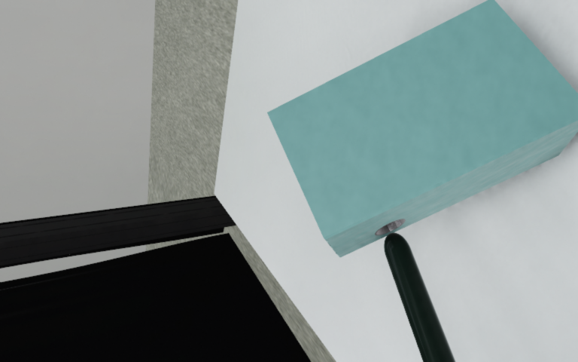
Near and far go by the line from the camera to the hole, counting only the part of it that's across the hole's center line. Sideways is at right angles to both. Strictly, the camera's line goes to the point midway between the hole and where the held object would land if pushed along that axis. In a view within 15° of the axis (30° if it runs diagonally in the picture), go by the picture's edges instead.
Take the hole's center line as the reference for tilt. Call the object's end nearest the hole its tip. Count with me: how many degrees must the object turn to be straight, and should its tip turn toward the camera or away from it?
12 degrees, toward the camera.

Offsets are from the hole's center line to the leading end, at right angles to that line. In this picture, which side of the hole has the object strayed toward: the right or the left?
It has strayed toward the left.

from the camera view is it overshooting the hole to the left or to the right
to the left

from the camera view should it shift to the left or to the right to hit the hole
to the right

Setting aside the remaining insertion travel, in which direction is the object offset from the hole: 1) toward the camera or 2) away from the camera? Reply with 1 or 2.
2

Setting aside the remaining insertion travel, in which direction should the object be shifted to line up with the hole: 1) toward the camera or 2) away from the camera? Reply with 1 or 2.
1

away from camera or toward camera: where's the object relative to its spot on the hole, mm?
away from camera, 5.0 mm

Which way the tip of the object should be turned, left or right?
It should be turned to the left.
